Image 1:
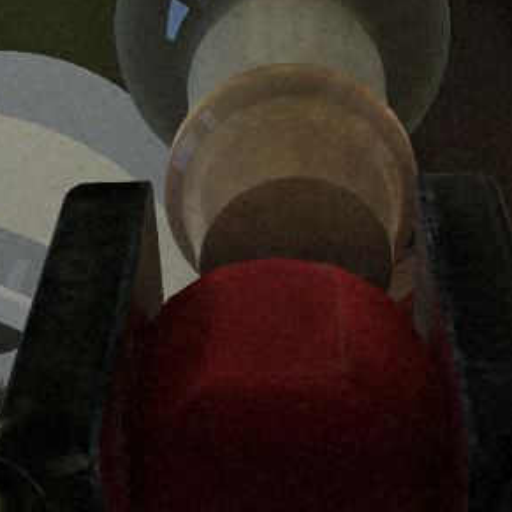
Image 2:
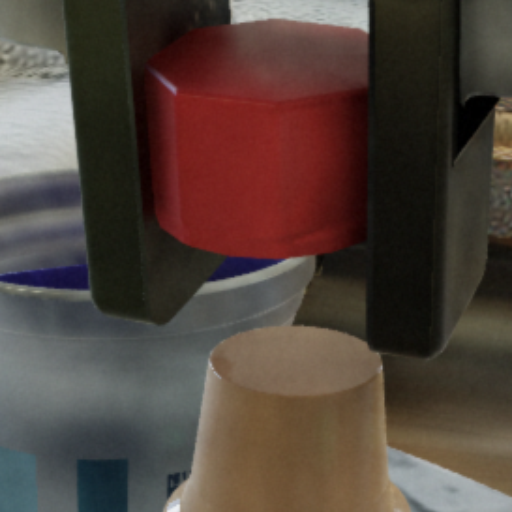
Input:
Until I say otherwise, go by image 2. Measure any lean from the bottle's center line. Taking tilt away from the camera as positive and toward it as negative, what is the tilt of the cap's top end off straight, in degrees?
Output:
-7°
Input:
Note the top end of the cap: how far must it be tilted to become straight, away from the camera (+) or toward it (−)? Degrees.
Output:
7°
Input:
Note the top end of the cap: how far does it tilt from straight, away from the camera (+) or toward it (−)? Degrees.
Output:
-7°
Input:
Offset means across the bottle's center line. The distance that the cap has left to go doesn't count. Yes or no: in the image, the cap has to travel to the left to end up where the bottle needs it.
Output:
No
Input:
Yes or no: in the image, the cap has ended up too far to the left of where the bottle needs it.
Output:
Yes
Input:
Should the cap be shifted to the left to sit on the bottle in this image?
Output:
No
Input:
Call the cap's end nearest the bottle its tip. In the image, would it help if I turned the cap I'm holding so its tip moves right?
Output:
No
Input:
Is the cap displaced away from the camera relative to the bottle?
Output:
No
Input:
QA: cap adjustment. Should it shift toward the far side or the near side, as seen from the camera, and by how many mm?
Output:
Far side, 1.8 mm
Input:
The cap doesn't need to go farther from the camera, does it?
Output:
Yes, it does.
